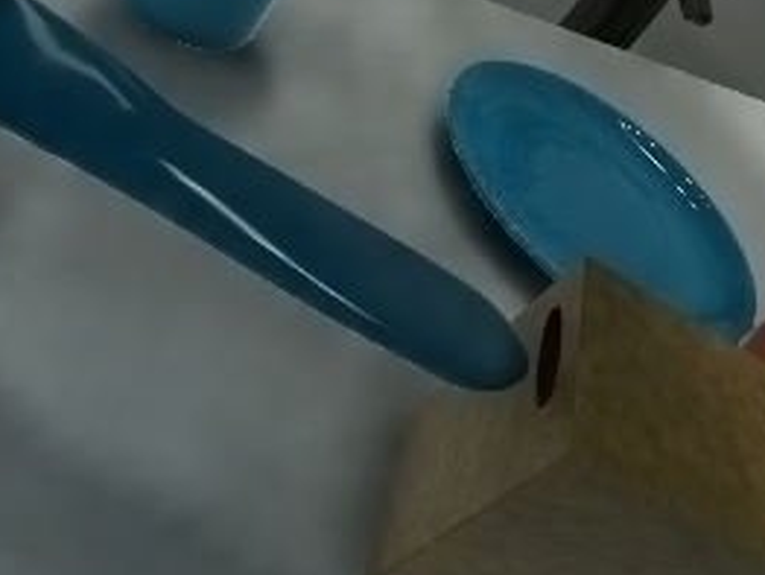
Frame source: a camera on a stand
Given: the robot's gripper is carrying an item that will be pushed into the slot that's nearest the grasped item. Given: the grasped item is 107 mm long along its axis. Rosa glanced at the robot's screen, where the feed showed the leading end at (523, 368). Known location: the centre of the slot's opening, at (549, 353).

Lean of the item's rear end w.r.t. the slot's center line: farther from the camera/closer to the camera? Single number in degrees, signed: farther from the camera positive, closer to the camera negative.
0
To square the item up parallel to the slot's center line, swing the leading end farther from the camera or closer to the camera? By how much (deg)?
0°
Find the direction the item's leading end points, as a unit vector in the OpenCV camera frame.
[0.84, 0.52, 0.11]
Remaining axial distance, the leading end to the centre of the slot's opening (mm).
2.4 mm
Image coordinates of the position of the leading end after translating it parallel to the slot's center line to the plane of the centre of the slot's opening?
(541, 379)
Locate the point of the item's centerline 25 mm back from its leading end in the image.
(328, 254)
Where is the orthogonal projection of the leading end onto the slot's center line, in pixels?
(532, 343)
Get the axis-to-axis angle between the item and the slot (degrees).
0
